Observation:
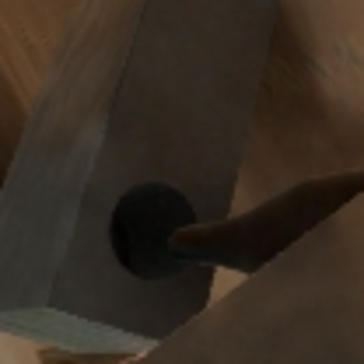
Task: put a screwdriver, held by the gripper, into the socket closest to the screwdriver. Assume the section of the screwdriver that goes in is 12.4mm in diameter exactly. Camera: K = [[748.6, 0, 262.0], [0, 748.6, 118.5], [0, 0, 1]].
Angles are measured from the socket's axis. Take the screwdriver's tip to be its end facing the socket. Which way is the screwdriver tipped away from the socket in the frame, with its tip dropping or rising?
rising

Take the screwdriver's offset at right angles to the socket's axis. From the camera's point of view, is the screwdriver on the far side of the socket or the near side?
The far side

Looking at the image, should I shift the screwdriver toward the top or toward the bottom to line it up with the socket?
Shift it toward the top of the image.

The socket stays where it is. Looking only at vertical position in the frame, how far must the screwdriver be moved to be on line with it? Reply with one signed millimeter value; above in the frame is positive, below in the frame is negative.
+3 mm

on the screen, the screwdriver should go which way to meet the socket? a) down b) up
b

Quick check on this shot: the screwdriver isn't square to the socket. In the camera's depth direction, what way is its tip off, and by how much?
Toward the camera, 7.3°

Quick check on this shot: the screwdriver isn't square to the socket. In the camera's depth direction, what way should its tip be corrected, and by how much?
Away from the camera, 7.3°

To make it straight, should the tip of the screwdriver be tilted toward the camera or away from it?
The tip should be tilted 7.3° away from the camera.
